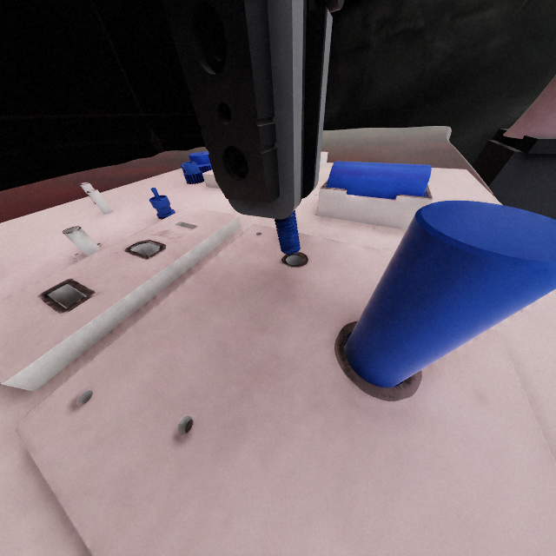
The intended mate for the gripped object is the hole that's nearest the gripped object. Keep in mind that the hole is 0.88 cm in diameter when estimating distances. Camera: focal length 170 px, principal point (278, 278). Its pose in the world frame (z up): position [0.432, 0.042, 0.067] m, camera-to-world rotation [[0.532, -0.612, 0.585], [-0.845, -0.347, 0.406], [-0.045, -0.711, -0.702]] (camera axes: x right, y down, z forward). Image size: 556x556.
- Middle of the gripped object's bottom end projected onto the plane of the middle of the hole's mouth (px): (290, 267)
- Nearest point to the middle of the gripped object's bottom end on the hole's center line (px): (295, 241)
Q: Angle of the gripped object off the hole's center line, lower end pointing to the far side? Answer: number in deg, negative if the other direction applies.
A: -4
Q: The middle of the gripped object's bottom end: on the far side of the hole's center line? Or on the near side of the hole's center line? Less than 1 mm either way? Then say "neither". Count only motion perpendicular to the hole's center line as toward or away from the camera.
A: Near side
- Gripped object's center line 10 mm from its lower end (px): (286, 226)
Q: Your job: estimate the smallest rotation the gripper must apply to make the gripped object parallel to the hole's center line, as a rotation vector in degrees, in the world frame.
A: [10, 1, 0]
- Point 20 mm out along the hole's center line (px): (296, 220)
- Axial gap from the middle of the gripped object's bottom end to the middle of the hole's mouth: 1.01 cm
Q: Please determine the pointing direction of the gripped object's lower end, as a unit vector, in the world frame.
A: [0.01, -0.18, -0.98]
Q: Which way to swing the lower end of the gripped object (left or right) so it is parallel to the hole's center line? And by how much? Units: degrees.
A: Left, 9°
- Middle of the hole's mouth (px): (294, 259)
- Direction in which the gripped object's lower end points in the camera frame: [0.20, 0.75, 0.63]
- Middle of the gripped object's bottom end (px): (290, 249)
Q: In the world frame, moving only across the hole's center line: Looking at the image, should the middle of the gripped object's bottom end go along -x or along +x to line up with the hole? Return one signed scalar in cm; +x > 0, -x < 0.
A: 0.63
